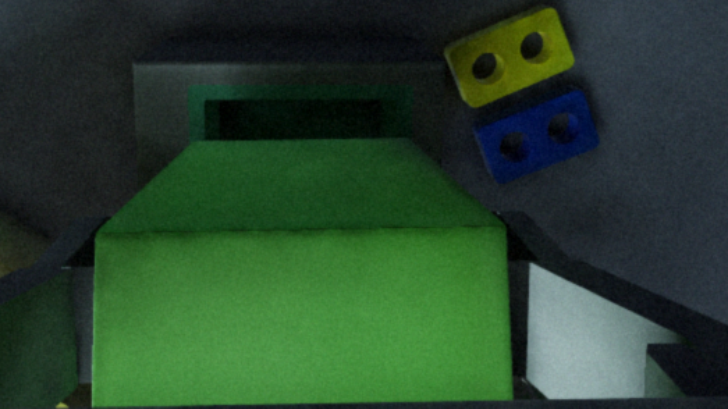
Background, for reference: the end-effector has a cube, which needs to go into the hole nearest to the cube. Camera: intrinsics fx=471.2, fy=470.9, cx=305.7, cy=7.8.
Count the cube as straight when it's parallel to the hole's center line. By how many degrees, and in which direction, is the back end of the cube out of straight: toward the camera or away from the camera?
11°, toward the camera
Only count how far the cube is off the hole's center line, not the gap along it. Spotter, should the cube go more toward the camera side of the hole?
Yes
